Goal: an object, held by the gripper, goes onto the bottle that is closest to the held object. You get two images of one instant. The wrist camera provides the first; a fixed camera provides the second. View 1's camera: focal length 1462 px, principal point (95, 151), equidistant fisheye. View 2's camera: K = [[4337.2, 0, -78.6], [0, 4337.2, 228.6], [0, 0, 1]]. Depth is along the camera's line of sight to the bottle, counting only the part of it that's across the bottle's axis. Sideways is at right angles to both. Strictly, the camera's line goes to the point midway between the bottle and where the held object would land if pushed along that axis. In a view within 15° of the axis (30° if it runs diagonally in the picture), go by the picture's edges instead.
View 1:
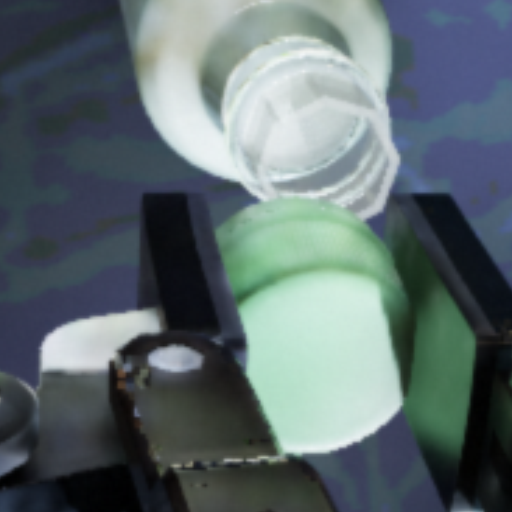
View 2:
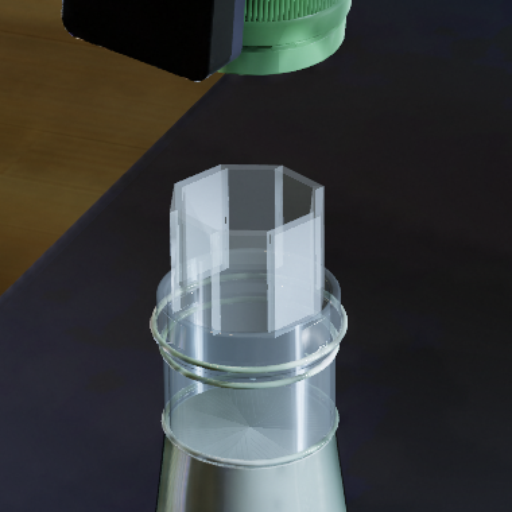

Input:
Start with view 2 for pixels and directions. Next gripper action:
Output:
Tilt the object's tail end 4° to the left, pivoting on its leading end. Shift the object 11.7 mm away from the viewer. Then slide it straight on.
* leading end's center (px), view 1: (289, 289)
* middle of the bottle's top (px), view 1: (328, 167)
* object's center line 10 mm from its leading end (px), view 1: (302, 328)
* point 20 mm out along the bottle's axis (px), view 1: (356, 214)
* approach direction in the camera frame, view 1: [-0.02, -0.29, 0.96]
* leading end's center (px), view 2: (242, 28)
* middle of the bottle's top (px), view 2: (247, 199)
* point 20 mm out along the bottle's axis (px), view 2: (245, 59)
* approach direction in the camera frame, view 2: [0.05, 0.88, 0.47]
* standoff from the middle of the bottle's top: 30.1 mm
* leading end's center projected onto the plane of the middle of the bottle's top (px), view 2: (245, 242)
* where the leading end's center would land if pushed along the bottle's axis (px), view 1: (257, 208)
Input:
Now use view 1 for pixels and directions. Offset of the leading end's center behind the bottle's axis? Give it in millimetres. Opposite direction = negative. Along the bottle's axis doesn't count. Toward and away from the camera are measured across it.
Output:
0.9
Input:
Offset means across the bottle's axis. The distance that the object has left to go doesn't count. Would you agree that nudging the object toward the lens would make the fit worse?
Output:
No
